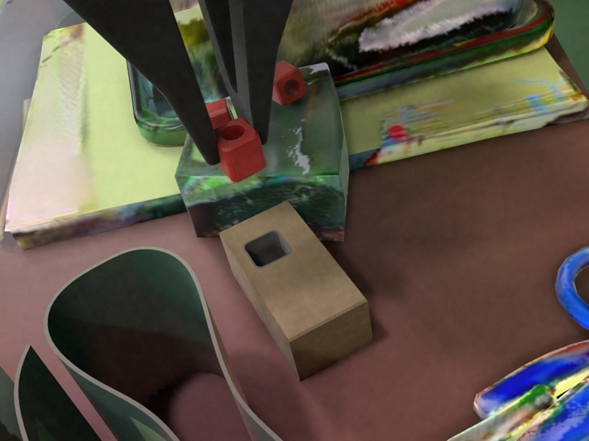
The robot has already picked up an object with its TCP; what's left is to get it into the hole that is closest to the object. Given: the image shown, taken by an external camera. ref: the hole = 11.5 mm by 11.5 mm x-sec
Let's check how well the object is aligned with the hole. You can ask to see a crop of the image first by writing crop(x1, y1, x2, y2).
crop(150, 100, 360, 310)
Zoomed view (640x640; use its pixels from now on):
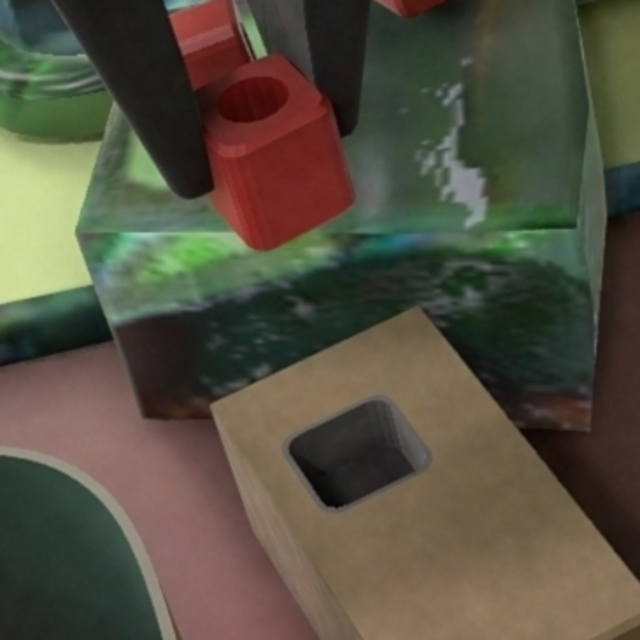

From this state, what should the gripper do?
Twist the object 3 deg clockwise, as seen from its rear end. Then push it straight in.

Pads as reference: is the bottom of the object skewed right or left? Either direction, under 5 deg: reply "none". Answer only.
none
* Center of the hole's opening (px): [356, 452]
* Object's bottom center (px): [284, 204]
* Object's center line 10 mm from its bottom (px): [258, 117]
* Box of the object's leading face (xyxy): [205, 148, 365, 262]
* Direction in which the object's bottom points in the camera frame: [0.17, 0.69, 0.70]
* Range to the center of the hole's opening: 21.5 cm
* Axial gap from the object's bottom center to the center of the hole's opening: 33.7 mm
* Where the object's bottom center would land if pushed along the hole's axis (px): [354, 454]
